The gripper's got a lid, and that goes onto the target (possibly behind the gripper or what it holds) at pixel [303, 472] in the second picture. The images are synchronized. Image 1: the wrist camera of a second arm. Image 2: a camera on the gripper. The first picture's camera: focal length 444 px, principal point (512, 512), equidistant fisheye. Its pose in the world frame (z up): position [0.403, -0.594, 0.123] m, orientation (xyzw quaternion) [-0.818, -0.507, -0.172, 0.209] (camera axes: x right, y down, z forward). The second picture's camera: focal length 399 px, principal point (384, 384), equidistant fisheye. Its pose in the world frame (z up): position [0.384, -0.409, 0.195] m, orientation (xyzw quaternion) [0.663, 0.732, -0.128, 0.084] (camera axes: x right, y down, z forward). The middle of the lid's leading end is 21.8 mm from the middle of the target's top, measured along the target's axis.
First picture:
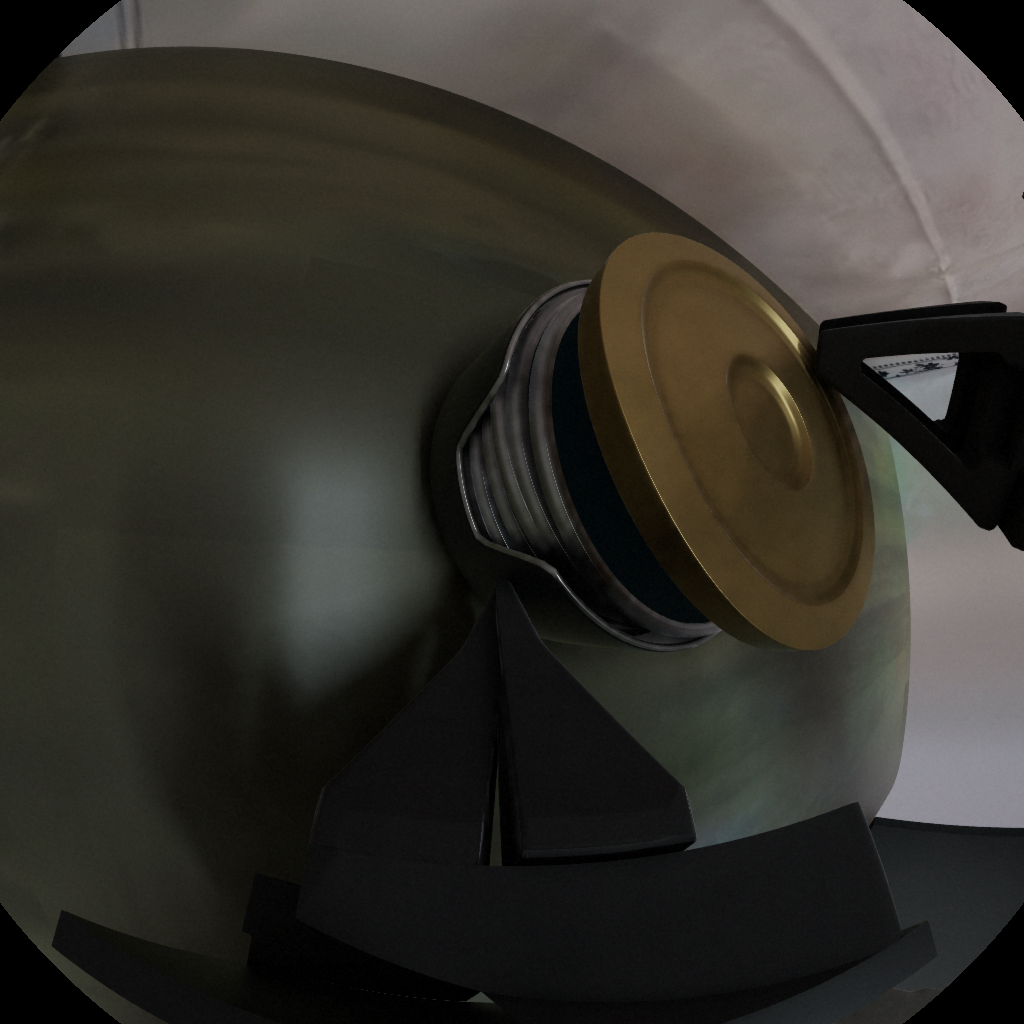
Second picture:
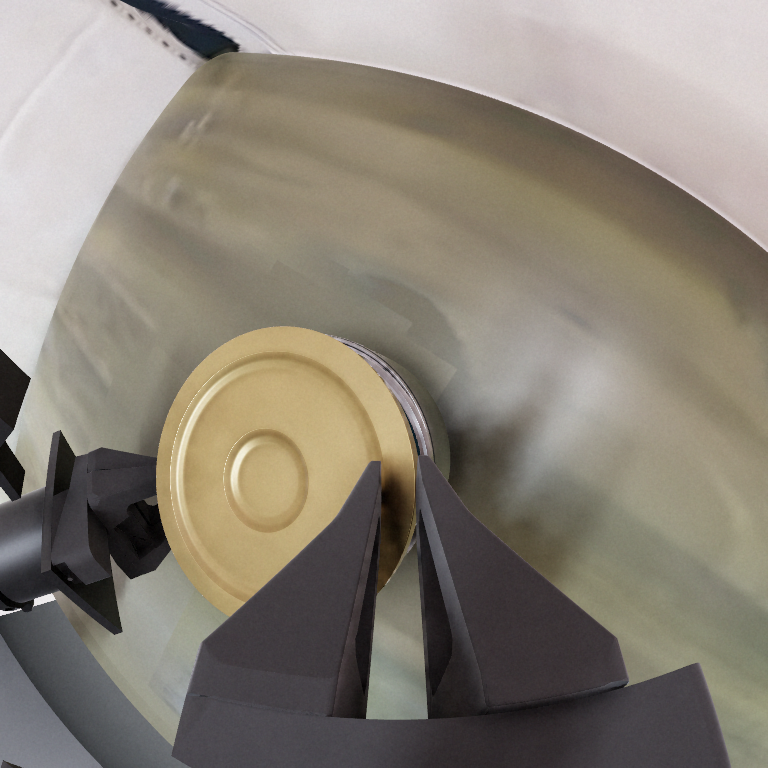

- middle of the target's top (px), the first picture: (693, 446)
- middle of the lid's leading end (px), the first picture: (756, 428)
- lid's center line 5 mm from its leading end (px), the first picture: (771, 420)
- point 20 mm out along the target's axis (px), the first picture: (751, 426)
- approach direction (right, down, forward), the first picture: [-0.49, 0.17, 0.85]
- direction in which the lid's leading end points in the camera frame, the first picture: [-0.41, 0.27, 0.87]
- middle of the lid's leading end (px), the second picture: (272, 480)
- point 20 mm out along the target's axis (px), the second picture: (277, 478)
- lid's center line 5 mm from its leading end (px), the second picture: (264, 480)
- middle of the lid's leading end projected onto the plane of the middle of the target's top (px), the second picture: (300, 473)
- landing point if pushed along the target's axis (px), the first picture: (692, 449)
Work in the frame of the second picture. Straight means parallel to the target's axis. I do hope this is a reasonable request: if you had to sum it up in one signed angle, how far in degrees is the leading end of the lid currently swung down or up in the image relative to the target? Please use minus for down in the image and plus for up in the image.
-8°
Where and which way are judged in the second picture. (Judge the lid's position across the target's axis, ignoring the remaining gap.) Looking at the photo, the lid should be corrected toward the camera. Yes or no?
Yes
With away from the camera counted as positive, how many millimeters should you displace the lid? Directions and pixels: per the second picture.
-1 mm
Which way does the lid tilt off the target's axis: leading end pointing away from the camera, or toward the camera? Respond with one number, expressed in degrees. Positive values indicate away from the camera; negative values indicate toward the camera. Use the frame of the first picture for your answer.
3
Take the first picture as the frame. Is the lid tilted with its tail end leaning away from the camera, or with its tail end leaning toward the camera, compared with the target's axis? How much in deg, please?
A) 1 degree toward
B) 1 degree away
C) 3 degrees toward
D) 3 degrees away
C
